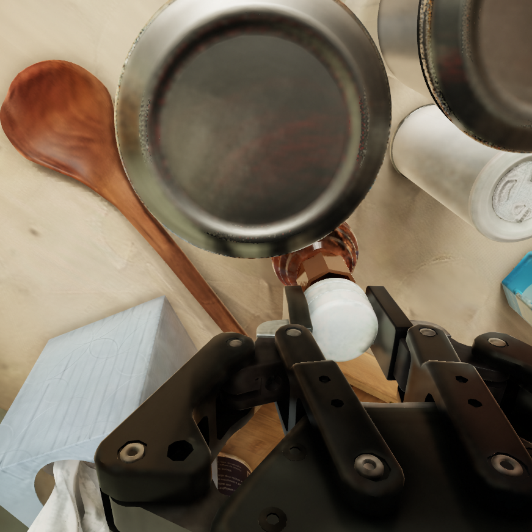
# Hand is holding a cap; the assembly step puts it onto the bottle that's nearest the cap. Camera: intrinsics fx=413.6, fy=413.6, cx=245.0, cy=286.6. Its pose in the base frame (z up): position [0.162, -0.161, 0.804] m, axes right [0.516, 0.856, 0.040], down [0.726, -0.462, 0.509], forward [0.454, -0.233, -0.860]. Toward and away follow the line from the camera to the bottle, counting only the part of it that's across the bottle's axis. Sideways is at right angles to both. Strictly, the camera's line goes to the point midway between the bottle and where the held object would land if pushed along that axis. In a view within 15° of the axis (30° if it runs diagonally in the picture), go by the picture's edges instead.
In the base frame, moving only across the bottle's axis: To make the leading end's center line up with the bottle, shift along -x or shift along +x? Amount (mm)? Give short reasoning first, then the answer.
Move right ≈ 1.7 mm, along [0.12, 0.99, 0.00]
Move to the far side ≈ -4.6 mm, along [0.99, -0.12, 0.00]
x: 1.7 × 0.12 + -4.6 × 0.99 = -4.4 mm
Answer: -x, 4.4 mm
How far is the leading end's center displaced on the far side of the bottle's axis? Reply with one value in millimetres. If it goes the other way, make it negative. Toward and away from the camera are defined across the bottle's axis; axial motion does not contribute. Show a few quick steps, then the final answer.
Leading end at [332, 309], bottle at [330, 294]
Gap along the axis ≈ 3.9 mm
Pushed straight on, it lands at [330, 304]
Its miss has a component of 8.9 px to the far side
Scale that way ≈ 1.93 px/mm
Offset = 8.9 / 1.93 = 4.6 mm
Answer: 4.6
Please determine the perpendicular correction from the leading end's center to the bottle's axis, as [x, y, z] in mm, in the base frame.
[-4.4, 2.3, 0.0]
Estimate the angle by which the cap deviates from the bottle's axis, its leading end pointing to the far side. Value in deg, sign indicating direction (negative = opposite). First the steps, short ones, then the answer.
If it were straight, the cap would be seen about 36° from end-on
It's seen about 30° from end-on
Its back end leans 36 - 30 = 6° to the near side, so its leading end points to the far side
Answer: 6
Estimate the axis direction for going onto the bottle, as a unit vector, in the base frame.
[0.00, 0.00, -1.00]
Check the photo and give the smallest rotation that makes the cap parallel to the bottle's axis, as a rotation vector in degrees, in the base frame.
[1, 6, 0]
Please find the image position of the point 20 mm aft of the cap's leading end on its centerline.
[342, 334]
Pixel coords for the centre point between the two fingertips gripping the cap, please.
[331, 306]
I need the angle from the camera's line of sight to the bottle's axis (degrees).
34 deg
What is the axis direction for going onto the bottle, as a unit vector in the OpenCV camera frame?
[-0.04, -0.51, 0.86]
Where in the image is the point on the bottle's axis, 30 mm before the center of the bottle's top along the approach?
[348, 338]
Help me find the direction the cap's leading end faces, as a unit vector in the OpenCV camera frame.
[0.00, -0.43, 0.90]
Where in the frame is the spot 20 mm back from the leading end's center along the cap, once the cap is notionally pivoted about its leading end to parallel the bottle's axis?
[343, 338]
